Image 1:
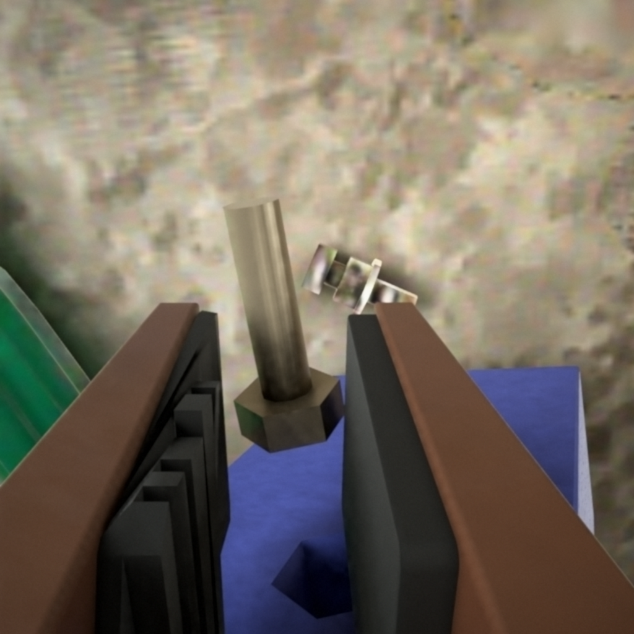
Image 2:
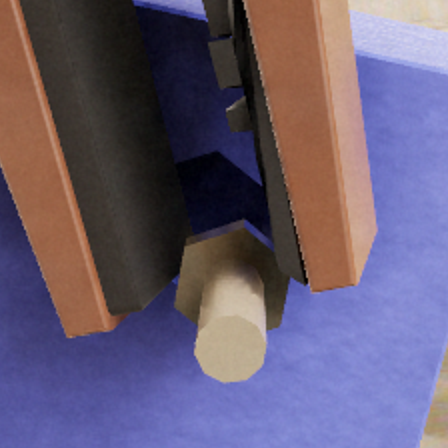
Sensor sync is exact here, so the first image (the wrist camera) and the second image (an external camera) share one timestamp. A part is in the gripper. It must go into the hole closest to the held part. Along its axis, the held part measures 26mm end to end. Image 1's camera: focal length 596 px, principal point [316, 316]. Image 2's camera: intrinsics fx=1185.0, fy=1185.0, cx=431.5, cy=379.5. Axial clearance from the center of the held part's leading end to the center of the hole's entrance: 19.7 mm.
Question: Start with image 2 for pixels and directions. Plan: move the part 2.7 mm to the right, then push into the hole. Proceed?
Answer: No. That move goes the wrong way. Swing the part's tail end 2.3 degrees to the right and 7.4 degrees away from the viewer, pivoting on its leading end. Move the part 2.7 mm to the left. Then push it straight in.
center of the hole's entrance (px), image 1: [345, 567]
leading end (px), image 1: [293, 424]
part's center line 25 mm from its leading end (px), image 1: [252, 212]
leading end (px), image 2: [233, 277]
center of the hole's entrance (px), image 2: [204, 224]
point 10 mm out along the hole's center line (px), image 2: [205, 253]
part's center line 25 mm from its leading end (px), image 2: [230, 345]
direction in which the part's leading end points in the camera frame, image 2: [-0.15, -0.31, 0.94]
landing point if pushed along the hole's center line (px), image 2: [227, 218]
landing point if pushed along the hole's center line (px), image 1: [323, 572]
